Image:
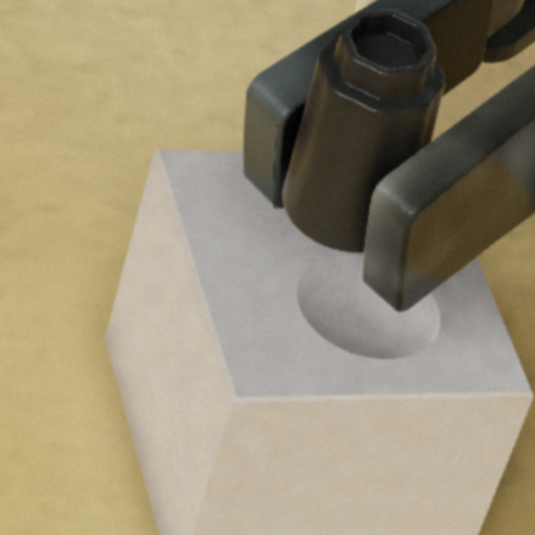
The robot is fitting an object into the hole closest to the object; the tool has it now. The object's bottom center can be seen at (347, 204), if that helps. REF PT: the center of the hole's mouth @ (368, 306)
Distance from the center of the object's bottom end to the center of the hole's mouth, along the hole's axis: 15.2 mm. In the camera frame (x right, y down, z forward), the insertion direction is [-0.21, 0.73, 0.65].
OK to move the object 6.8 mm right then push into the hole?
No. Tilt the object's top 3 degrees right and 6 degrees away from the camera, pivoting on its bottom. Then make that move, and slide it straight in.
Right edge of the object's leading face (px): (411, 223)
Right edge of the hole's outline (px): (439, 329)
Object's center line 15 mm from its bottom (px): (368, 122)
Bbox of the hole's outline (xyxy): [297, 255, 440, 359]
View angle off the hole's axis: 49 degrees
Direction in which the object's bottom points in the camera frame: [-0.14, 0.68, 0.72]
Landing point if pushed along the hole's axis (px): (320, 289)
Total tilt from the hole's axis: 6 degrees
